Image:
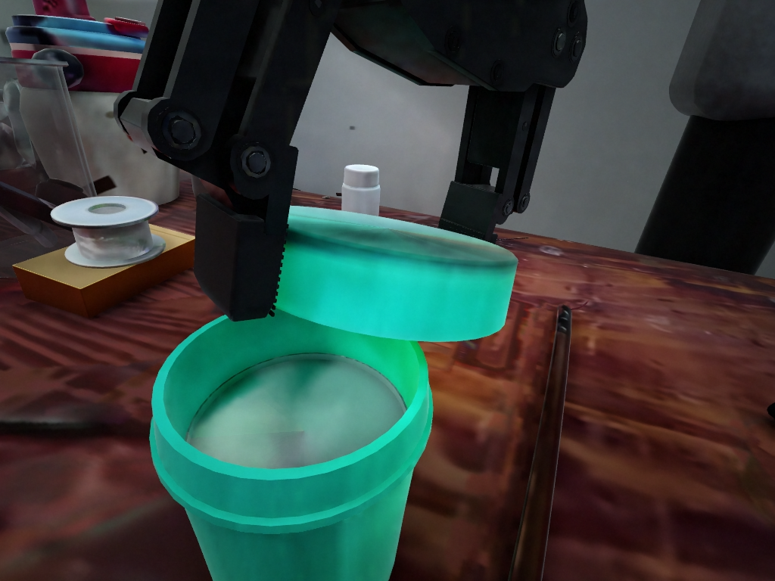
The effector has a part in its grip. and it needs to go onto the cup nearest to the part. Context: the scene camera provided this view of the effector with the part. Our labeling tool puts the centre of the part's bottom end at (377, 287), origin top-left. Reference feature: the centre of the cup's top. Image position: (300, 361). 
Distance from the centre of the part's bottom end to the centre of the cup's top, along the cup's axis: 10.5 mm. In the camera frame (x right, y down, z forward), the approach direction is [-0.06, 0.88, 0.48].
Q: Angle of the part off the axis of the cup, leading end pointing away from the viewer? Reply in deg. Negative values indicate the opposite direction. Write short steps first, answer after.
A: If it were straight, the part would be seen about 62° from end-on
It's seen about 75° from end-on
Its top leans 75 - 62 = 13° away from the viewer, so its leading end points toward the viewer
Answer: -13

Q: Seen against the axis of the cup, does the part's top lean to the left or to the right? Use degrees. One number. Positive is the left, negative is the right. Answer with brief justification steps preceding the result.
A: Leading end at (377, 287)
10 mm back along its center line: (383, 249)
If it were straight, that would be at (379, 251)
The difference has a component of 5.4 px to the right
At about 3.95 px/mm, that's 5.4 / 3.95 = 1.4 mm
Its top leans asin(1.4 / 10) = 8° that way, so its leading end points to the left
Answer: -8

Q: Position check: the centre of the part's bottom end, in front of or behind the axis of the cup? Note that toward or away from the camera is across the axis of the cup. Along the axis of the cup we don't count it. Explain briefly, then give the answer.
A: Leading end at (377, 287), cup at (300, 361)
Gap along the axis ≈ 10.5 mm
Pushed straight on, it lands at (375, 320)
Its miss has a component of 39.4 px away from the viewer
Scale that way ≈ 2.36 px/mm
Offset = 39.4 / 2.36 = 16.7 mm
Answer: Behind

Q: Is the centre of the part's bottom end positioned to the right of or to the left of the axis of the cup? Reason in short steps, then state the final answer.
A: Leading end at (377, 287), cup at (300, 361)
Gap along the axis ≈ 10.5 mm
Pushed straight on, it lands at (375, 320)
Its miss has a component of 74.5 px to the right
Scale that way ≈ 3.99 px/mm
Offset = 74.5 / 3.99 = 18.7 mm
Answer: Right
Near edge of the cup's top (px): (281, 482)
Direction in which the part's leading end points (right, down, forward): [-0.18, 0.95, 0.27]
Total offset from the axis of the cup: 25.0 mm
